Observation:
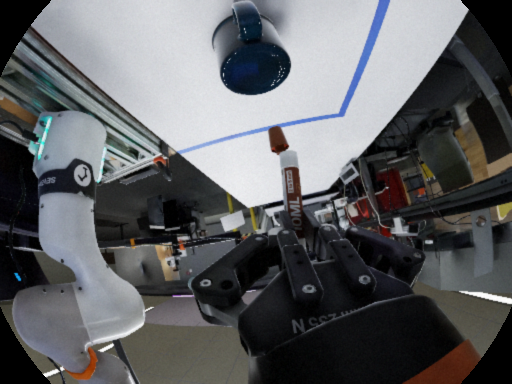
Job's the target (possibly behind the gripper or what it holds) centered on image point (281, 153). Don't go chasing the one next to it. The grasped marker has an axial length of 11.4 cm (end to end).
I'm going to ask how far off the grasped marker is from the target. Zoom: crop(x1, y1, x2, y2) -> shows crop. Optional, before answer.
crop(230, 110, 330, 210)
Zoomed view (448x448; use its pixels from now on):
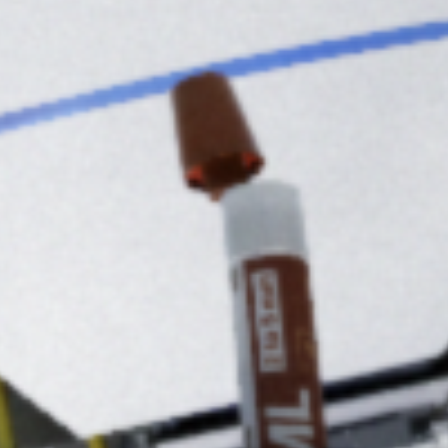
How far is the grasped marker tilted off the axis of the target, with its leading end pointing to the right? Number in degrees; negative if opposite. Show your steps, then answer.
Leading end at (260, 196)
50 mm back along its center line: (283, 422)
If it were straight, that would be at (320, 416)
The difference has a component of 37.3 px to the left
At about 4.86 px/mm, that's 37.3 / 4.86 = 7.7 mm
Its back end leans asin(7.7 / 50) = 9° that way, so its leading end points to the right
=> 9
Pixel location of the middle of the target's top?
(230, 194)
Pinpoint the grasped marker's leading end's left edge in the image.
(220, 201)
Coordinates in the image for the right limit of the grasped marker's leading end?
(300, 191)
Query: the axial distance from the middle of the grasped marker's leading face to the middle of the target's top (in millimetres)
2.3
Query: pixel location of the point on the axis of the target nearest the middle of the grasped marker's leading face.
(233, 203)
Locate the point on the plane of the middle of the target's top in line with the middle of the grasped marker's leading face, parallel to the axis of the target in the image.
(257, 187)
